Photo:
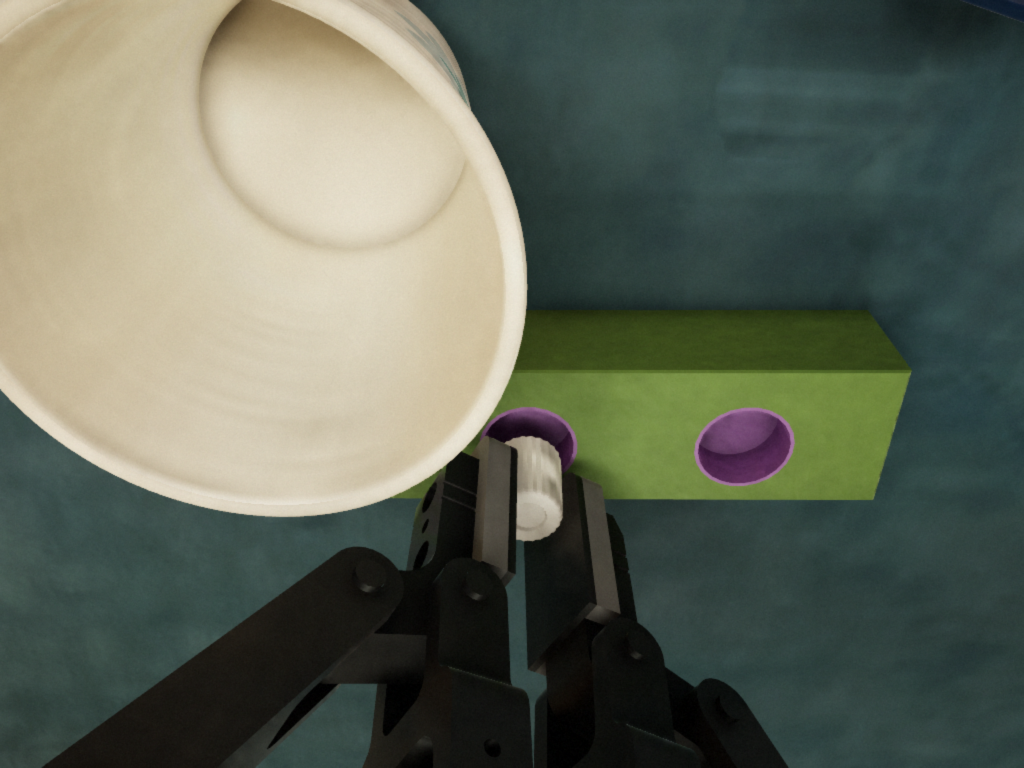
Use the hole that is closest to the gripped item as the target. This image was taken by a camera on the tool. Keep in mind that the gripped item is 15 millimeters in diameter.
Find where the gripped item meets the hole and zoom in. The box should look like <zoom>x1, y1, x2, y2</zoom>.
<zoom>450, 380, 610, 540</zoom>
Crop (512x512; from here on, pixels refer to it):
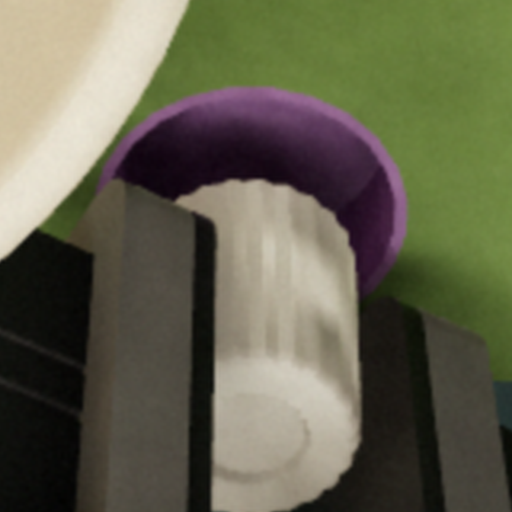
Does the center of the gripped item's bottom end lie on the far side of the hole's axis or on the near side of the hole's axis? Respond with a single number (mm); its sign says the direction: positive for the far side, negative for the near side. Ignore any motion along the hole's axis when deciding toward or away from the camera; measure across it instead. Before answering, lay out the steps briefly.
Leading end at (245, 263), hole at (250, 216)
Gap along the axis ≈ 2.6 mm
Pushed straight in, it lands at (245, 240)
Its miss has a component of 24.3 px to the far side
Scale that way ≈ 11.4 px/mm
Offset = 24.3 / 11.4 = 2.1 mm
=> +2.1
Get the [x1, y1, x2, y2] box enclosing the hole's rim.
[105, 97, 395, 327]
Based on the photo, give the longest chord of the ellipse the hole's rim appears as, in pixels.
290 px
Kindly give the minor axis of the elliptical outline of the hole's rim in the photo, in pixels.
231 px
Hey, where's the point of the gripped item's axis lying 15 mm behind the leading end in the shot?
(249, 409)
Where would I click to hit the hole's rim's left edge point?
(105, 215)
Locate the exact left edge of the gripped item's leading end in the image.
(136, 264)
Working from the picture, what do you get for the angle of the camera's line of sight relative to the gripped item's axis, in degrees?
38 degrees
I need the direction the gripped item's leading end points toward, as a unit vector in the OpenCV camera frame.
[0.00, -0.55, 0.84]
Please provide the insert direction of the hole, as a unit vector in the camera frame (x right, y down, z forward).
[0.02, -0.54, 0.84]
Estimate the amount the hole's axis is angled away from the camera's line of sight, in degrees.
37 degrees
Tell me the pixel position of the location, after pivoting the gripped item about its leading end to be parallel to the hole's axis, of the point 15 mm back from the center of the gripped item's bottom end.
(245, 408)
